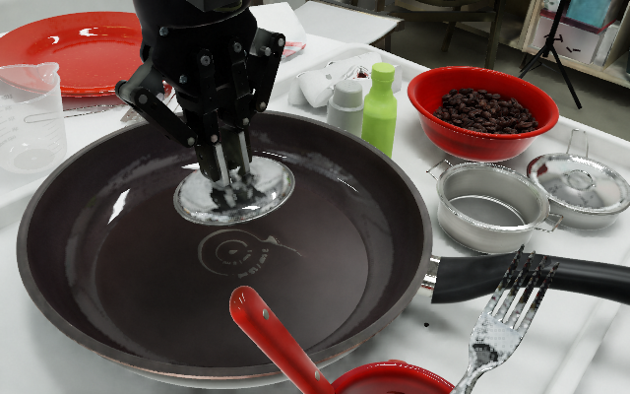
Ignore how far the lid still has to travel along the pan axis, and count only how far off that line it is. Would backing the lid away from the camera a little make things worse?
Yes

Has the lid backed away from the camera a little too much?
Yes

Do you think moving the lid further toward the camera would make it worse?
No

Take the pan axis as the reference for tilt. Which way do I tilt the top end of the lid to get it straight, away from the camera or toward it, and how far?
Toward the camera, 5 degrees

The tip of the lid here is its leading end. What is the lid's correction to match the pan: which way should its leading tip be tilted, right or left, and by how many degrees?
Left, 9 degrees
